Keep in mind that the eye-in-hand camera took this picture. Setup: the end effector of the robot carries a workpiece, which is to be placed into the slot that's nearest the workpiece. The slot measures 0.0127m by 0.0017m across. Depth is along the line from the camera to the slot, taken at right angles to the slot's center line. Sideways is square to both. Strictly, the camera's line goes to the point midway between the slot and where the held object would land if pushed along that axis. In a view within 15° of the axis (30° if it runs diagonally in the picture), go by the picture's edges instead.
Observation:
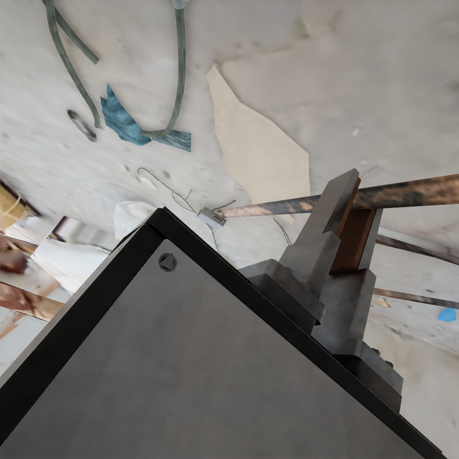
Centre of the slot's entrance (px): (218, 218)
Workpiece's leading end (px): (219, 214)
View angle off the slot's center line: 18°
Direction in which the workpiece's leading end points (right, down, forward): [-0.31, -0.02, 0.95]
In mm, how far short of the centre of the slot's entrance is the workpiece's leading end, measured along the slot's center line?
Can't tell exactly at this size: about 0 to 29 mm. A closer look would settle it.
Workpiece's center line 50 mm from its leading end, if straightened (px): (232, 206)
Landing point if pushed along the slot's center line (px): (219, 214)
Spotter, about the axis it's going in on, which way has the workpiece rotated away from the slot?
Clockwise
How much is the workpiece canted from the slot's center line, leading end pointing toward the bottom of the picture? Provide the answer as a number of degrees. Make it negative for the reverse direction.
-7
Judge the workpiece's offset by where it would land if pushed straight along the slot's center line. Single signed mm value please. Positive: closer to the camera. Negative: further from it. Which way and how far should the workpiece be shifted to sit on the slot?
3.5
